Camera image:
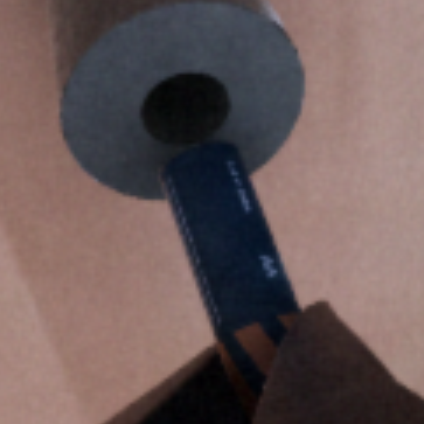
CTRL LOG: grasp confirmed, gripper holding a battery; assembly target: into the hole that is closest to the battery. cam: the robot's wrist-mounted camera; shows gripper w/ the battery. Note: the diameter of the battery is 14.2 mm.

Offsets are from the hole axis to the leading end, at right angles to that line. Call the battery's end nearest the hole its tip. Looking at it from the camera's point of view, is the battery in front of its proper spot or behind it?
behind

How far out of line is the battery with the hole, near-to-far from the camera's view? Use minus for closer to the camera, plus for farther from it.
+8.0 mm

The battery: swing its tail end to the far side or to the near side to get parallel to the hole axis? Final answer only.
Near side
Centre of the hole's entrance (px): [186, 110]
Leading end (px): [198, 161]
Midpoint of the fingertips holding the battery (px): [281, 344]
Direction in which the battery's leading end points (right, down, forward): [-0.33, -0.90, 0.28]
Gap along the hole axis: 4.2 mm
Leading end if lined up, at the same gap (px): [191, 125]
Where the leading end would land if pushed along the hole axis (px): [193, 145]
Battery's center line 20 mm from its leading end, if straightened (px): [226, 246]
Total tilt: 25 deg
